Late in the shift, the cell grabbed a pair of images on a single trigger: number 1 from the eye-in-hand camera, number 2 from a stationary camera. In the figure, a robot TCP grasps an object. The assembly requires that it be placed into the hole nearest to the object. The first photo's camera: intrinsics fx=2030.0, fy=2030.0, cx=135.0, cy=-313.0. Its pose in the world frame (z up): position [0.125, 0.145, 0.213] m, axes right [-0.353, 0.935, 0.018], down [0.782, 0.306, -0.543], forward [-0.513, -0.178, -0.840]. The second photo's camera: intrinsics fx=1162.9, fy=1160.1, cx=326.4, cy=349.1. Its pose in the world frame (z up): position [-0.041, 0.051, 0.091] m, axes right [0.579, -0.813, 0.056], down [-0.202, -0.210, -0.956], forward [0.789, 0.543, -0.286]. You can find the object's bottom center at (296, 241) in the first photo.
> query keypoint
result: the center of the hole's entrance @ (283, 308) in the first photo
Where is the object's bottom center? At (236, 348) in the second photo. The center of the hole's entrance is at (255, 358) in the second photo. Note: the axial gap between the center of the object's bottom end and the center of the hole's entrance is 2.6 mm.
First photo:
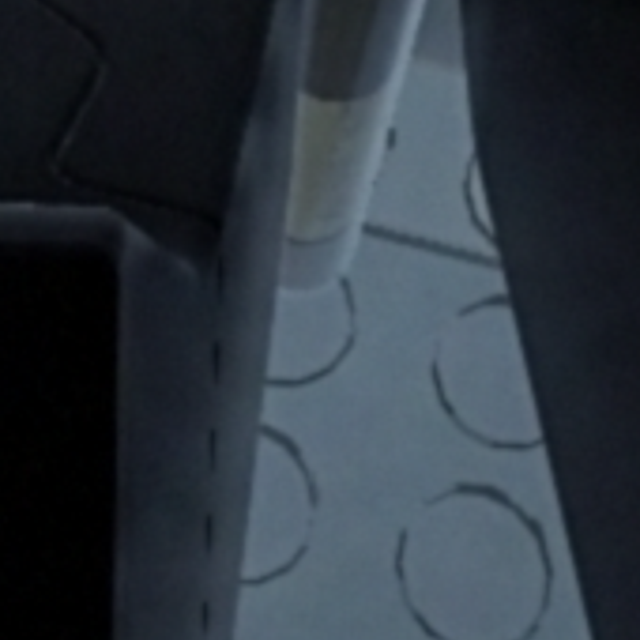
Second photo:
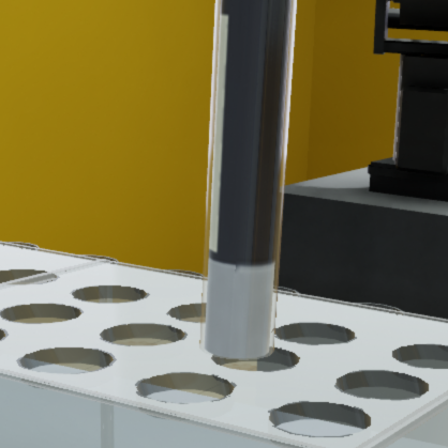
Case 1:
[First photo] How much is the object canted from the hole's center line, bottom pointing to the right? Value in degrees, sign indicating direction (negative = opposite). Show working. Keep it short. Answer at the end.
Bottom at (296, 241)
30 mm back along its center line: (323, 105)
If it were straight, that would be at (333, 107)
The difference has a component of 9.4 px to the left
At about 14.38 px/mm, that's 9.4 / 14.38 = 0.7 mm
Its back end leans asin(0.7 / 30) = 1° that way, so its bottom points to the right
Final answer: 1
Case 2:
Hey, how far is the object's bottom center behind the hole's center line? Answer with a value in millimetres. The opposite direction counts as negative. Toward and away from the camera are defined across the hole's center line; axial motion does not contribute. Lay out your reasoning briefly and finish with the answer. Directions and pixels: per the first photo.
The first photo: bottom at (296, 241), hole at (283, 308)
The second photo: bottom at (236, 348), hole at (255, 358)
Let g be the gap along the axis, d the offset away from the first photo's camera, and s the offset to the right in the first photo
s ≈ -0.4 mm
In the first photo it looks 5.5 mm out along the axis: 0.29 g + 0.96 d = 5.5
In the second photo it looks 1.2 mm out along the axis: 0.95 g - 0.24 d + 0.17 s = 1.2
Solving: g = 2.6 mm, d = 4.9 mm
Final answer: 4.9
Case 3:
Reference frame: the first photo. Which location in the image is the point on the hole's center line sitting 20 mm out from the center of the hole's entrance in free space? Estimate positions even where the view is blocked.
(304, 231)
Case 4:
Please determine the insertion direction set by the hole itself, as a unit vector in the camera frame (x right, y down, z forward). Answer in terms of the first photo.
[-0.02, 0.54, 0.84]
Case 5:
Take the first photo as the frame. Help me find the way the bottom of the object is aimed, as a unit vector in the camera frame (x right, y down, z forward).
[0.00, 0.55, 0.84]
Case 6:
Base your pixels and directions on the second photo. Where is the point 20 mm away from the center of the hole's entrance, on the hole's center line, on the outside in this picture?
(262, 209)
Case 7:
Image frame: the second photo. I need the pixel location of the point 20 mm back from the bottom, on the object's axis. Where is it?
(245, 194)
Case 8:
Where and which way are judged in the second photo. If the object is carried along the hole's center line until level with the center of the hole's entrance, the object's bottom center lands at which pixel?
(235, 368)
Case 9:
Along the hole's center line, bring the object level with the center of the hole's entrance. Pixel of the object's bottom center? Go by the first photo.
(294, 250)
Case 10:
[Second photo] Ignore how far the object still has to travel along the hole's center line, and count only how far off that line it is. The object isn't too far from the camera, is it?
No, it isn't.
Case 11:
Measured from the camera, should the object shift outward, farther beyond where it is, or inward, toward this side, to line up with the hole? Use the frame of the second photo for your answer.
Outward
